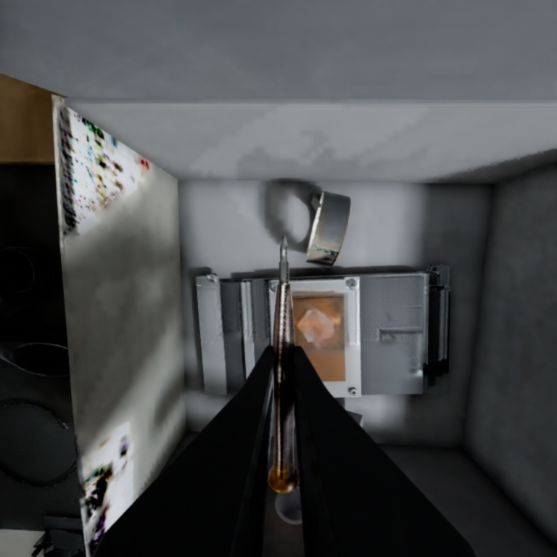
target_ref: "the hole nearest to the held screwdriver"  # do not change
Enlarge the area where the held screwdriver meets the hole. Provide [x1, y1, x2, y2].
[160, 337, 380, 557]
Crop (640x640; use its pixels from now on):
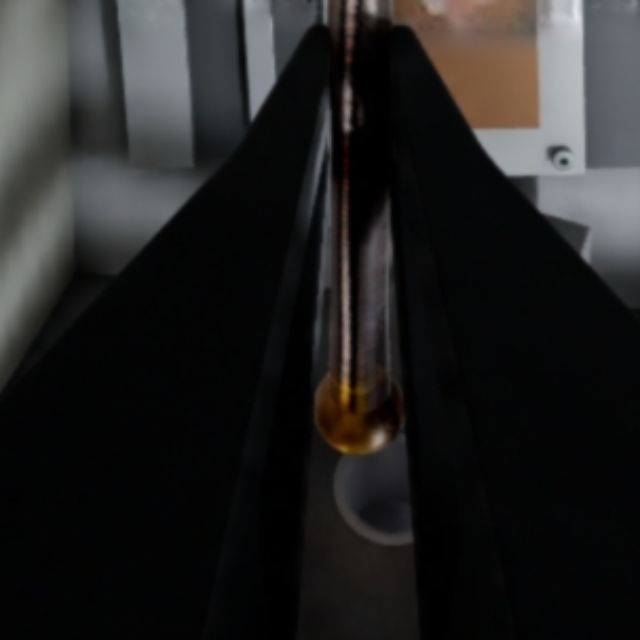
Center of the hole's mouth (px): [390, 484]
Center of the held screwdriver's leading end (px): [359, 420]
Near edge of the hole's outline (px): [391, 534]
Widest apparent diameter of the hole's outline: 97 px
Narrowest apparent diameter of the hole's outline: 91 px
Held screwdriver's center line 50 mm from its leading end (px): [359, 105]
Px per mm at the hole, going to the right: 6.3
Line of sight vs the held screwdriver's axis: 46°
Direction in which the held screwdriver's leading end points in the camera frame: [0.00, 1.00, 0.10]
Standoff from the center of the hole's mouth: 15.2 mm
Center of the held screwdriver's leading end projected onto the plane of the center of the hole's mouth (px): [359, 510]
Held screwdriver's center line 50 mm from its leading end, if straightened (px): [359, 105]
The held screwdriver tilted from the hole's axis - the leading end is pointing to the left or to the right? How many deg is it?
0°
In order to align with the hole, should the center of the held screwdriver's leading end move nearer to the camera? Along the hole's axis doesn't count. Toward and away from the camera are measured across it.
No
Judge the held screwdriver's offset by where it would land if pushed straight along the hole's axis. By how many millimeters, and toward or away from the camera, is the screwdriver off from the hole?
4.4 mm toward the camera.
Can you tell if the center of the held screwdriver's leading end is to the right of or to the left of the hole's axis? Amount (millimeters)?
Left, 4.9 mm
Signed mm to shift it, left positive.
-4.9 mm
